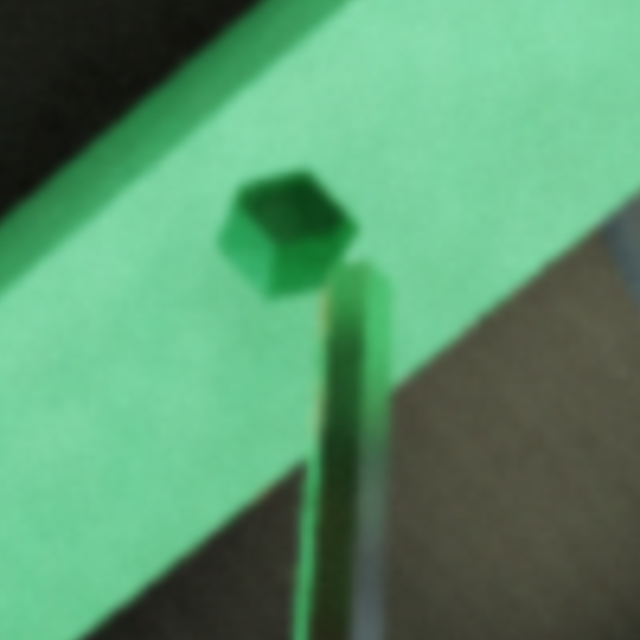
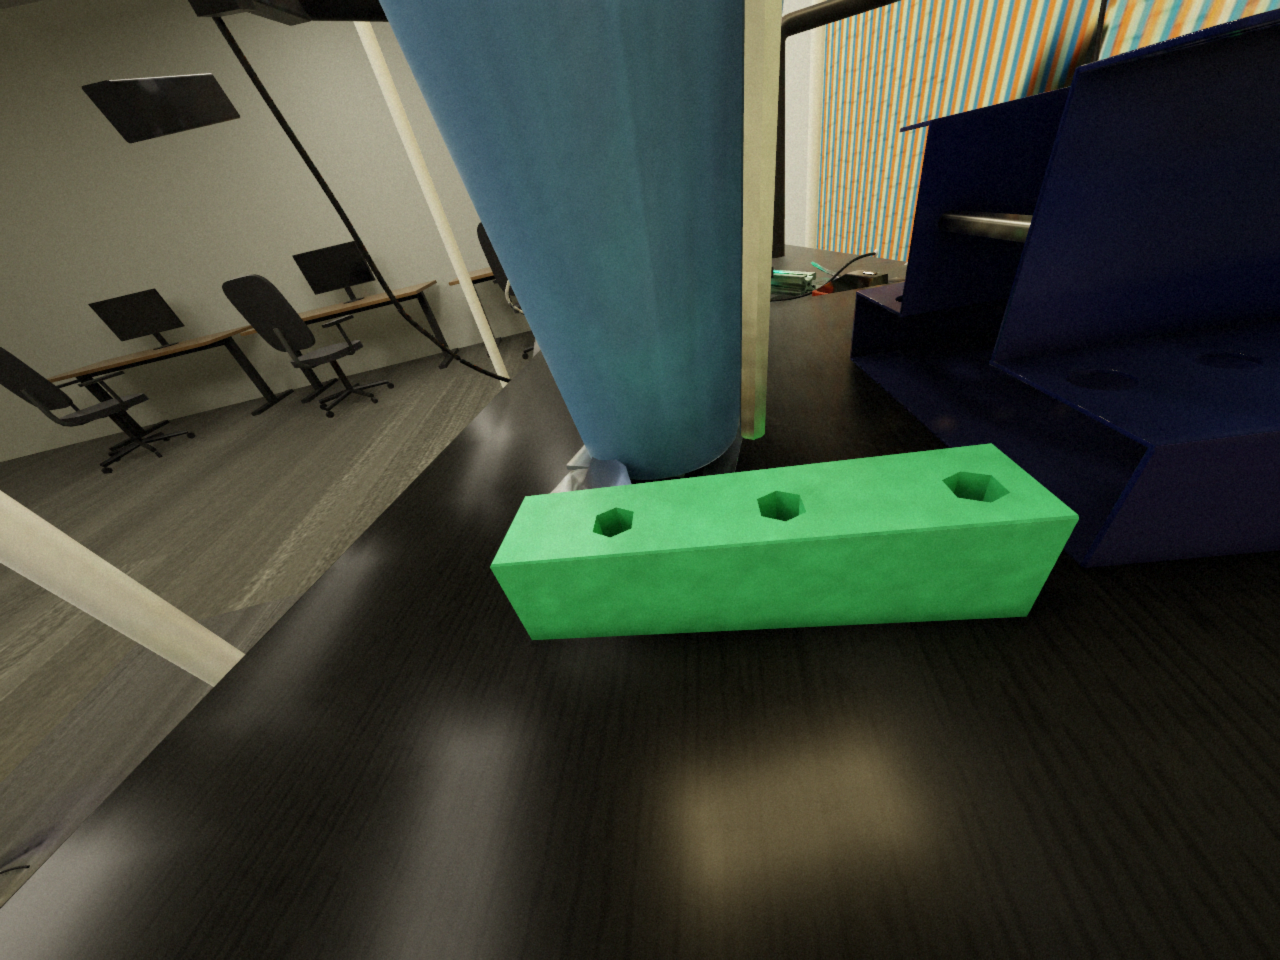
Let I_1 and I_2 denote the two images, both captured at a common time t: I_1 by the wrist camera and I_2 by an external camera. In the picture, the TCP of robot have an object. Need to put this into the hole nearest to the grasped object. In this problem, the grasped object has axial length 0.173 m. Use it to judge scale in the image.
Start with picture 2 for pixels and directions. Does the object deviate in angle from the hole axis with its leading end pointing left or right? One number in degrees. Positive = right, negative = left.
-4

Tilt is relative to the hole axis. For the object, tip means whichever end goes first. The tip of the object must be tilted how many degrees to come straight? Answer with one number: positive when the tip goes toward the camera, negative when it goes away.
-3°

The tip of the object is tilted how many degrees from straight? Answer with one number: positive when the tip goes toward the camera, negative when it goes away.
+3°

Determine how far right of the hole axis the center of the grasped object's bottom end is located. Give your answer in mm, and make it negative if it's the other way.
-4.7

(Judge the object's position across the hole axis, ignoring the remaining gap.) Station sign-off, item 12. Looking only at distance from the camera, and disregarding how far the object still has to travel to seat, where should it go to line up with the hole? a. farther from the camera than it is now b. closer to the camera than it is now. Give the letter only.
b

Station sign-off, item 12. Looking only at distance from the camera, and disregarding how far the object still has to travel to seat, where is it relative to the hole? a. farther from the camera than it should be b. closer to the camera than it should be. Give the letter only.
a
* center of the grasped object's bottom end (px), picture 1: (357, 286)
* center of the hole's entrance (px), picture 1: (287, 235)
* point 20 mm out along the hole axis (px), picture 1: (273, 329)
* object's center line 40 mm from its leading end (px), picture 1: (316, 570)
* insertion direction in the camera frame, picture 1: [0.06, -0.35, 0.93]
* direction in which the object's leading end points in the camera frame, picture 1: [0.09, -0.42, 0.90]
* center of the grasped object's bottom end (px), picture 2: (751, 435)
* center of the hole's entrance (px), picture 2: (780, 505)
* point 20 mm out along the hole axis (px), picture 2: (780, 409)
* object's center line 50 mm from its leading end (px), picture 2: (764, 30)
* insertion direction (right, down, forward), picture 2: [0.19, 0.81, 0.56]
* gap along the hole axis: 14.3 mm
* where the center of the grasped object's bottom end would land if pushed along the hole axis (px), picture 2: (754, 499)
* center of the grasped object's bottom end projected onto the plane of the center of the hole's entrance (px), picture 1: (362, 221)

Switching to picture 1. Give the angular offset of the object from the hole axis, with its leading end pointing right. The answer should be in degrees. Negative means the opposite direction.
1
